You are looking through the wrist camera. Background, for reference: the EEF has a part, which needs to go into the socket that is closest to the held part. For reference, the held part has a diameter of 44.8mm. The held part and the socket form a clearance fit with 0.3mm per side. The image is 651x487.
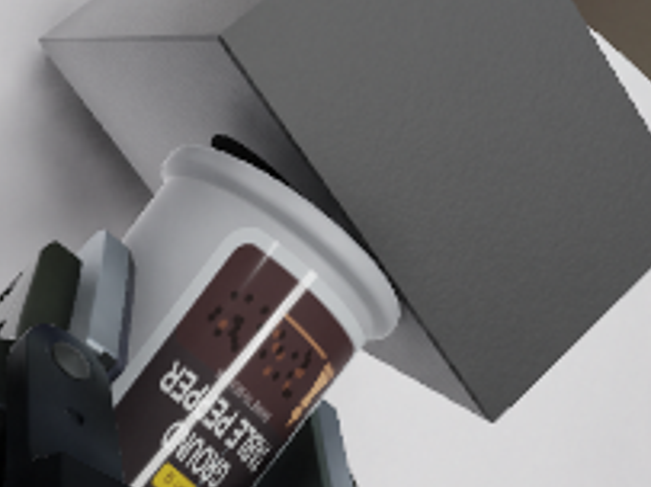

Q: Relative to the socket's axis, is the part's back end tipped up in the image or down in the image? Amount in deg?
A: 11 degrees down
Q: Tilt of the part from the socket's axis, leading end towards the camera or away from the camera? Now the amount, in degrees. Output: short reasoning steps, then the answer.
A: If it were straight, the part would be seen about 78° from end-on
It's seen about 75° from end-on
Its back end leans 78 - 75 = 3° towards the camera, so its leading end points away from the camera
So: 3 degrees away
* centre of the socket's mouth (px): (295, 235)
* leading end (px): (285, 233)
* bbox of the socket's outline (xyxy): [210, 134, 386, 335]
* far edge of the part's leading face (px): (261, 257)
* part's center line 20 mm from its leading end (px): (209, 332)
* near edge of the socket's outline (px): (319, 215)
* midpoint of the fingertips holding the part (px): (186, 355)
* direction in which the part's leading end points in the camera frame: [0.61, -0.73, 0.32]
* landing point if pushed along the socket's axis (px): (307, 214)
